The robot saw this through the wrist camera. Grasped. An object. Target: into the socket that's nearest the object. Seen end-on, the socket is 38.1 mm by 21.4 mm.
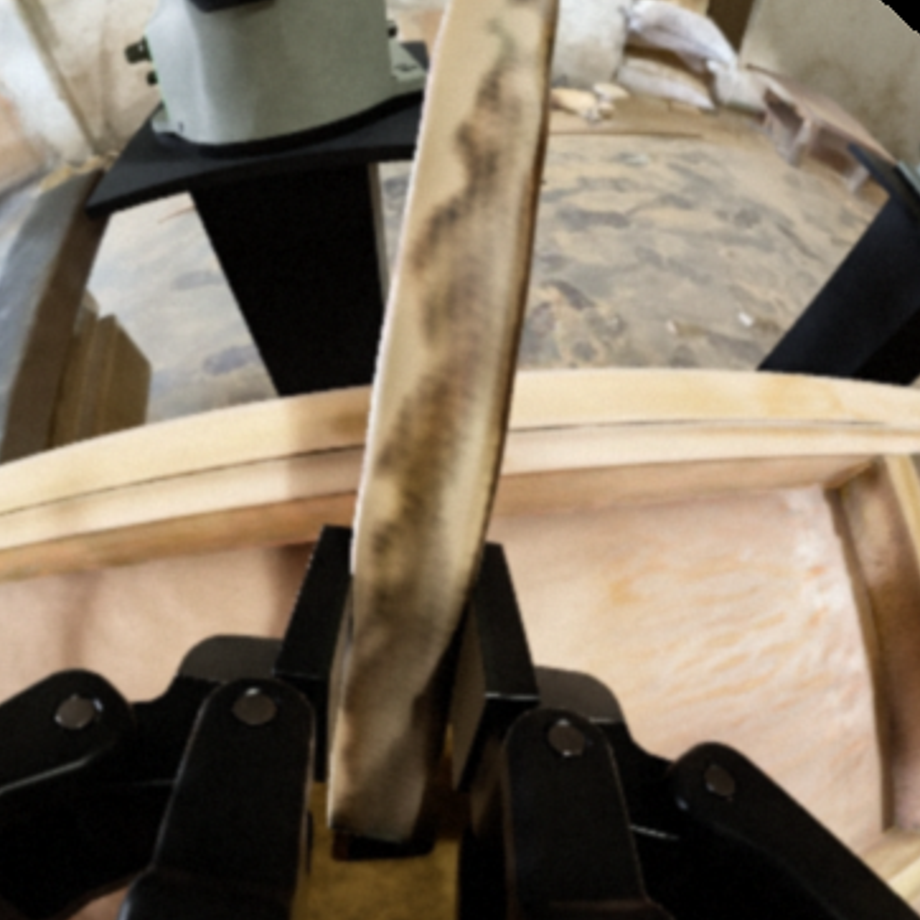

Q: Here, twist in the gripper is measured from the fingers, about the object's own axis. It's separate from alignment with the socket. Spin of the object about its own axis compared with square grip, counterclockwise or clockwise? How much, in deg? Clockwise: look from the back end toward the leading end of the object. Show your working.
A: Across its leading end, its midline runs from (341,773) to (427,789)
Square in the fingers, that would run from (341,776) to (427,785)
So it's rolled about 7° clockwise
Answer: Clockwise, 7 degrees
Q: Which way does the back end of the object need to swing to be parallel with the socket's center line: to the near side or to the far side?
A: Far side
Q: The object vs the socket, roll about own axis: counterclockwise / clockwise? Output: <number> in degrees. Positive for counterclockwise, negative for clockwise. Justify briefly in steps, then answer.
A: Across its leading end, its midline runs from (341,773) to (427,789)
Matched to the socket, that would run from (341,775) to (427,786)
So it's rolled about 6° clockwise
Answer: -6
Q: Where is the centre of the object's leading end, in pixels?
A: (384,781)
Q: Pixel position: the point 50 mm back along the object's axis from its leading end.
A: (419,570)
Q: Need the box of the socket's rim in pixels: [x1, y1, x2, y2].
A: [328, 743, 438, 861]
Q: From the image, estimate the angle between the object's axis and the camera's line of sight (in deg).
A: 48 degrees
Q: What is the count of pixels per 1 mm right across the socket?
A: 4.5
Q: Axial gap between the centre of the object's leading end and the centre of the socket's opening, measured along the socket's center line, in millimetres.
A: 3.2 mm
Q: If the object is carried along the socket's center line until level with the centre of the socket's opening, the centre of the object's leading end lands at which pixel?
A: (386,792)
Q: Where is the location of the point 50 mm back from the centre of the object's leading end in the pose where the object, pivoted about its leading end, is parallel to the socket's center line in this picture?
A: (346,566)
